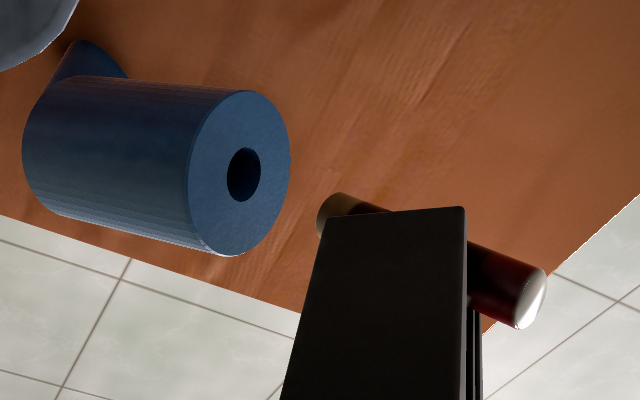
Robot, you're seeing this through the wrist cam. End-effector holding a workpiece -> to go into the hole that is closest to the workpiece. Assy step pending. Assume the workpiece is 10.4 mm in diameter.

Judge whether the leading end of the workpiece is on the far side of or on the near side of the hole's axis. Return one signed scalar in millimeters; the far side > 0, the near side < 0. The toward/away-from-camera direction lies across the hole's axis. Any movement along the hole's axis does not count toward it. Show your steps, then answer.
Leading end at (327, 214), hole at (244, 174)
Gap along the axis ≈ 18.2 mm
Pushed straight in, it lands at (254, 200)
Its miss has a component of 14.5 px to the far side
Scale that way ≈ 2.84 px/mm
Offset = 14.5 / 2.84 = 5.1 mm
Final answer: 5.1
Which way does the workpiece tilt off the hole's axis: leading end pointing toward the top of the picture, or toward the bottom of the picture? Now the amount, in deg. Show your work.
Leading end at (327, 214)
30 mm back along its center line: (455, 267)
If it were straight, that would be at (472, 242)
The difference has a component of 27.7 px toward the bottom of the picture
At about 5.75 px/mm, that's 27.7 / 5.75 = 4.8 mm
Its tail end leans asin(4.8 / 30) = 9° that way, so its leading end points toward the top of the picture
Final answer: up, 9 degrees
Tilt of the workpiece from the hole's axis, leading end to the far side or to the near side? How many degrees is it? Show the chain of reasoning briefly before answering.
If it were straight, the workpiece would be seen about 61° from end-on
It's seen about 52° from end-on
Its tail end leans 61 - 52 = 9° to the near side, so its leading end points to the far side
Final answer: far side, 9 degrees
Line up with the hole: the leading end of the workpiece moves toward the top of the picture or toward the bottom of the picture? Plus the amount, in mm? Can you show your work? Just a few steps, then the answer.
Leading end at (327, 214), hole at (244, 174)
Gap along the axis ≈ 18.2 mm
Pushed straight in, it lands at (254, 200)
Its miss has a component of 23.3 px toward the bottom of the picture
Scale that way ≈ 4.78 px/mm
Offset = 23.3 / 4.78 = 4.9 mm
Final answer: up, 4.9 mm
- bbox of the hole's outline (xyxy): [226, 147, 260, 202]
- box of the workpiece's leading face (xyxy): [310, 190, 343, 237]
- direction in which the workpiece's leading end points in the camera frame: [-0.72, -0.29, 0.63]
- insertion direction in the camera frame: [-0.85, -0.15, 0.50]
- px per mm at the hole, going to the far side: 2.9
